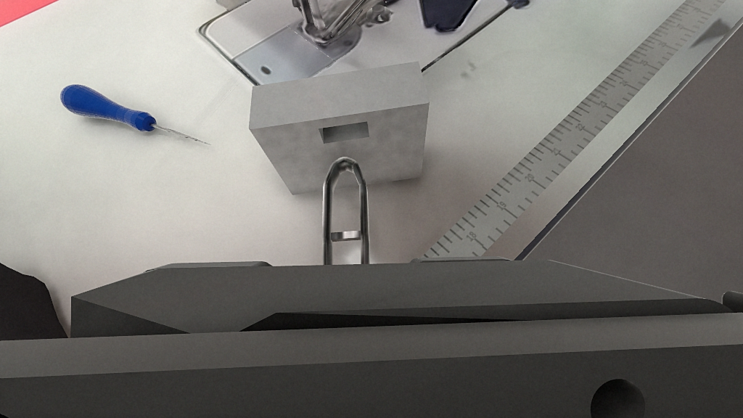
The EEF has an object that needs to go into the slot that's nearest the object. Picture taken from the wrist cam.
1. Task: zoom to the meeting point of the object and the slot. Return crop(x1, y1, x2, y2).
crop(260, 90, 460, 290)
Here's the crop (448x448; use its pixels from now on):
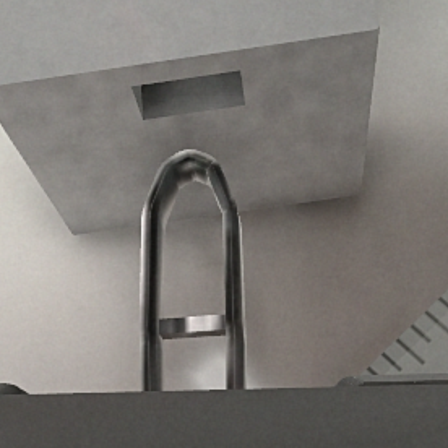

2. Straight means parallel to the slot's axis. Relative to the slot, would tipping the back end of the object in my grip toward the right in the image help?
Yes

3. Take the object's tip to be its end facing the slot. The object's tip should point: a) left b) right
a

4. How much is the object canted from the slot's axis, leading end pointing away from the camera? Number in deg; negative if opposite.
-5

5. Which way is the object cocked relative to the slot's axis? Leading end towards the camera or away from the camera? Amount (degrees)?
5° towards

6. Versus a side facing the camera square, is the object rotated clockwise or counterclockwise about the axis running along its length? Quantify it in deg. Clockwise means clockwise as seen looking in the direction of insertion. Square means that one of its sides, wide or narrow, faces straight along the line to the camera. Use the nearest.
10° counterclockwise

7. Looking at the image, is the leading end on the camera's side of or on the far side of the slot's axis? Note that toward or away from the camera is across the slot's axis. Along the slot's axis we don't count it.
far side

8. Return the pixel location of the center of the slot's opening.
(189,96)

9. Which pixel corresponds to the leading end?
(192,159)

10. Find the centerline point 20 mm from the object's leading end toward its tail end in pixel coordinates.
(191,244)

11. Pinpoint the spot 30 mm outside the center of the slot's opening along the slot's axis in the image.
(202,223)

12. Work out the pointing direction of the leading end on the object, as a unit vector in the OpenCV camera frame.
[-0.02, -0.93, 0.38]

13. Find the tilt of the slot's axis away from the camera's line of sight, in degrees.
49

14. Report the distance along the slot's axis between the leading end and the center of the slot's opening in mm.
6.7 mm

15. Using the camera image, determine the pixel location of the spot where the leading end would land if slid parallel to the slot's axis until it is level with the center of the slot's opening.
(190,134)
